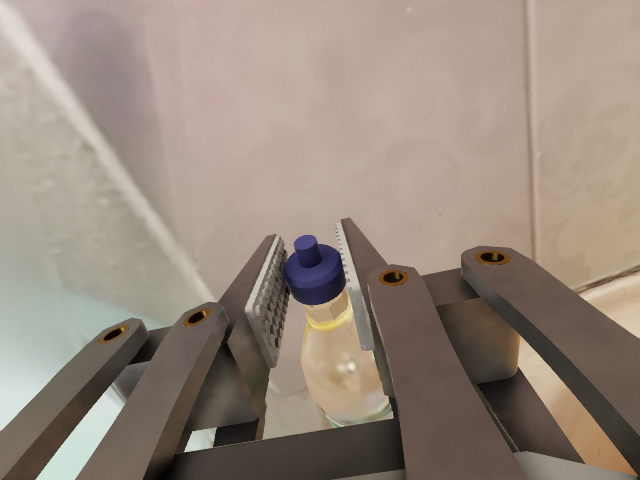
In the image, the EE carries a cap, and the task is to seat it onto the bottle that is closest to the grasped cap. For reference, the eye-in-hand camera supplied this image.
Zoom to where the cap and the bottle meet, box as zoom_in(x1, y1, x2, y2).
zoom_in(260, 200, 390, 330)
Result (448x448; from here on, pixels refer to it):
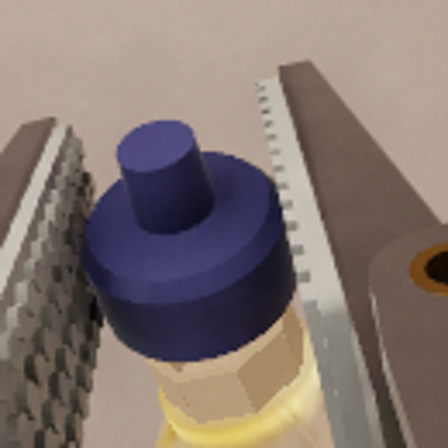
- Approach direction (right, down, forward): [0.38, 0.84, 0.39]
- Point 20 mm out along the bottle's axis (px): (153, 198)
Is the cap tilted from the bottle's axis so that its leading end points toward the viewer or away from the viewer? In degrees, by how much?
Away, 14°
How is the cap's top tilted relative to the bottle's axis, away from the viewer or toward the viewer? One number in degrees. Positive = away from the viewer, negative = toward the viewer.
-14
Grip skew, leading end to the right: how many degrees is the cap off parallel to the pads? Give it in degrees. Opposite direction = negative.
0
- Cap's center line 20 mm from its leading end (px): (159, 158)
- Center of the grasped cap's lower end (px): (199, 280)
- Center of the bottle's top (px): (216, 325)
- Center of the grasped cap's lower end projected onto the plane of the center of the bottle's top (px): (220, 322)
